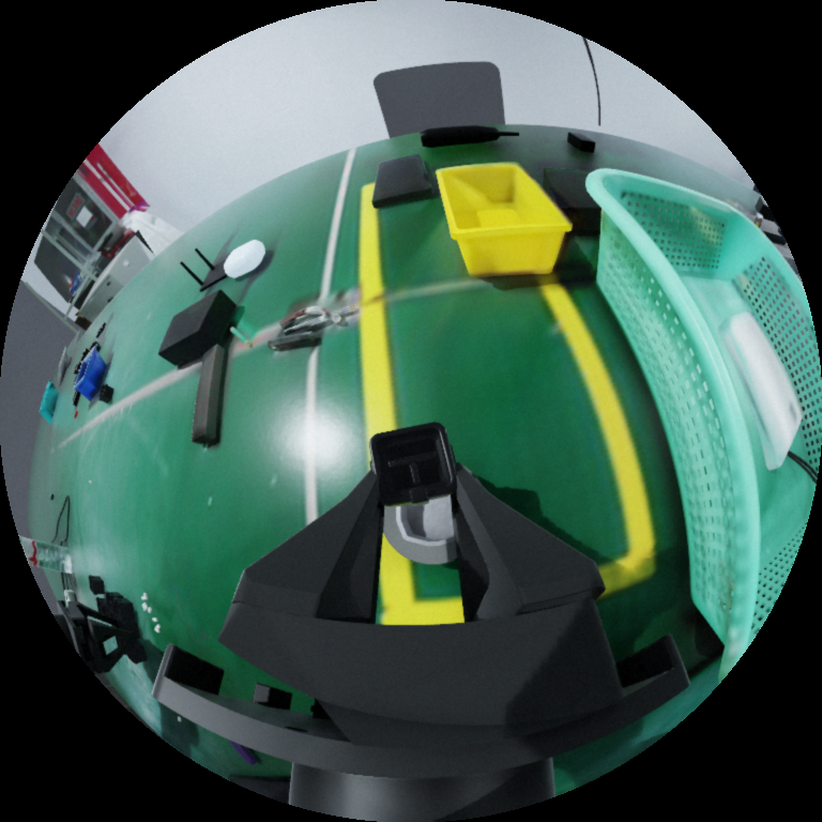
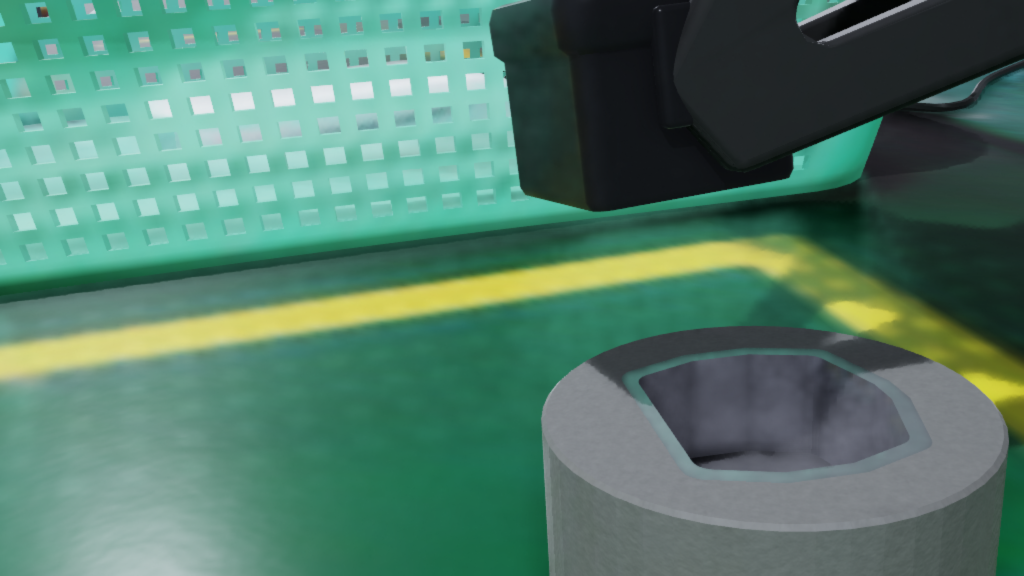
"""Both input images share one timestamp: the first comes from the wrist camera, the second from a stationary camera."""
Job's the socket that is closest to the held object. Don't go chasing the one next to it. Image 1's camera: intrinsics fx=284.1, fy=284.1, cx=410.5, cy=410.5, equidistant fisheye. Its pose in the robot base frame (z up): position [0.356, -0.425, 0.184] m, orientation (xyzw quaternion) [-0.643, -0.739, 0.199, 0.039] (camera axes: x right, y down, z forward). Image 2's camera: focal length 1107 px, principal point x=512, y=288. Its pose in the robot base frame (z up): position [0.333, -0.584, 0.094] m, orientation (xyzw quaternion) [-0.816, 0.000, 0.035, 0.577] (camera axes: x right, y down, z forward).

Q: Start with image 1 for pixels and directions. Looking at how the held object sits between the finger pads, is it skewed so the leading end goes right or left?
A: right
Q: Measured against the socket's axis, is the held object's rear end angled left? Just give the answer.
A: no
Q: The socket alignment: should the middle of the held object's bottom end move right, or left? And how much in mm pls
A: 3.0 mm right
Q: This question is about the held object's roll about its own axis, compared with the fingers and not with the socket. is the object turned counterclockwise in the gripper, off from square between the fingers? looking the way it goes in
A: yes
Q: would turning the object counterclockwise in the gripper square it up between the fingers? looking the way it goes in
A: no
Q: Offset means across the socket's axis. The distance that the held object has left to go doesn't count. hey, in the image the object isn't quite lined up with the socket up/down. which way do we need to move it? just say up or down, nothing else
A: down
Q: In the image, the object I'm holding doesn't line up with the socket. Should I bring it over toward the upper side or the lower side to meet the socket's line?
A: lower
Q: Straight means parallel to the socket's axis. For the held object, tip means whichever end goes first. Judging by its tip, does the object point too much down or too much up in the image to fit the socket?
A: down
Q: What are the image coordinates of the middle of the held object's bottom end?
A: x=415, y=474
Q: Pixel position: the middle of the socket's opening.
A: x=432, y=510
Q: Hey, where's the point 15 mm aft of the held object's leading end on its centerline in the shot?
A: x=413, y=467
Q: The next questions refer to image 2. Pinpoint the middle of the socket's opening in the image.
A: x=764, y=406
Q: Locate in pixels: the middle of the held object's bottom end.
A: x=649, y=185
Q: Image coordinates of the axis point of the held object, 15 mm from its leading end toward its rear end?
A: x=637, y=62
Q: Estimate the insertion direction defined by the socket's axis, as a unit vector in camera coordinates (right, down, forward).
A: [0.06, 0.94, 0.33]
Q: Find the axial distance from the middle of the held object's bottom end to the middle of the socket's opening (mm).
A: 33.4
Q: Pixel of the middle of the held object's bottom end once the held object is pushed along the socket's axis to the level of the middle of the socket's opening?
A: x=653, y=429
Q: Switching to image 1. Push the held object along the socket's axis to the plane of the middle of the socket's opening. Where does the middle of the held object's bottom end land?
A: x=426, y=481
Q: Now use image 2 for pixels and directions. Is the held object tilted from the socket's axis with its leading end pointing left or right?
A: right
